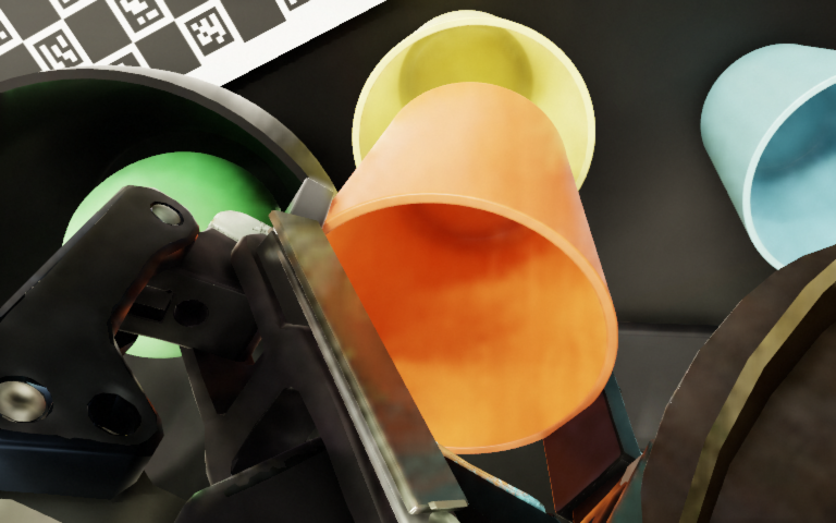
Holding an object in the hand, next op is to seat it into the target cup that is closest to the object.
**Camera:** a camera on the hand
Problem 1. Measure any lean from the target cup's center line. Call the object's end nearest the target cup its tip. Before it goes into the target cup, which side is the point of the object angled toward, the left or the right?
It's angled toward the right.
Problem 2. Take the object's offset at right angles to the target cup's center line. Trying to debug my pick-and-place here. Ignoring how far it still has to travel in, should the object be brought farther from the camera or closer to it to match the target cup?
Closer
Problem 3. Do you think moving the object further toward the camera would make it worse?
No
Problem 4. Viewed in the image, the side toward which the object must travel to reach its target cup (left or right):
Right
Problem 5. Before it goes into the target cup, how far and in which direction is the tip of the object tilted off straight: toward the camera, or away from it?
8° toward the camera
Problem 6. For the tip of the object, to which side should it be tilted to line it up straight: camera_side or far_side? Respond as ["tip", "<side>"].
["tip", "far_side"]
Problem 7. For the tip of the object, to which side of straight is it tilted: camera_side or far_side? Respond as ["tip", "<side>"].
["tip", "camera_side"]
